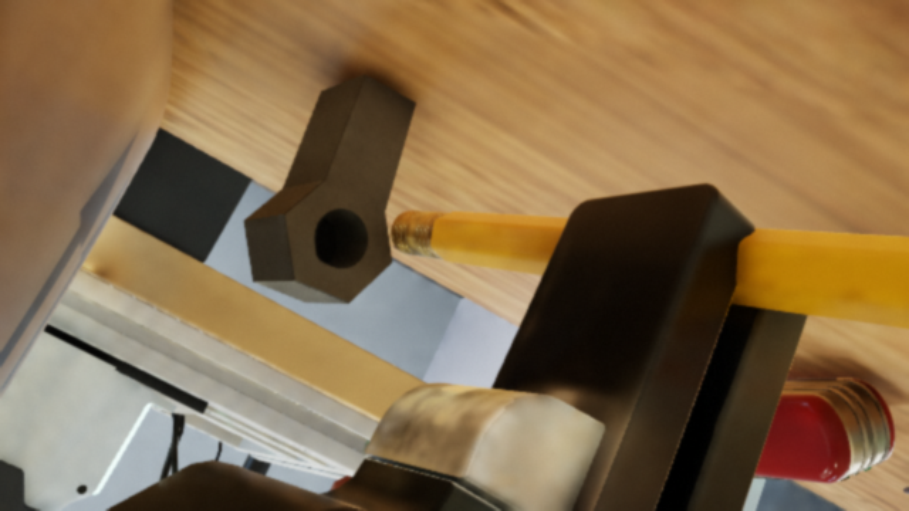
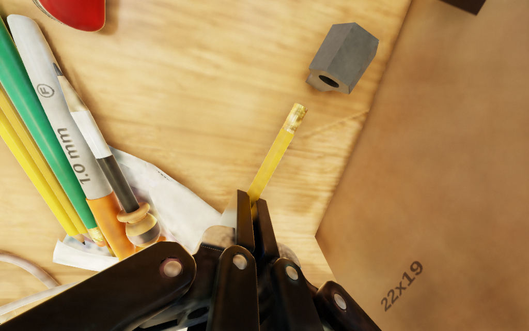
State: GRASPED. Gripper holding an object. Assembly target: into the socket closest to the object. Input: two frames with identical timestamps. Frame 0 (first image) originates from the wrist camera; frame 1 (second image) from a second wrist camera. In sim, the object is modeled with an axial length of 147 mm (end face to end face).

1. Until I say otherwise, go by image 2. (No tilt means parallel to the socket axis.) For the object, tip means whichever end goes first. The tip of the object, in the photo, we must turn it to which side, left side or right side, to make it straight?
right
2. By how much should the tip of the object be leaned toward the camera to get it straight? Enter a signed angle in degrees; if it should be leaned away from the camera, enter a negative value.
6°
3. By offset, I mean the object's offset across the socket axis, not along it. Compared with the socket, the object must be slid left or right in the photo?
Right
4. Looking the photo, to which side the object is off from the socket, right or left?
Left
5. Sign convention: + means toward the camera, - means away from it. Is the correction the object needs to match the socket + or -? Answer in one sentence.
The correction is +.
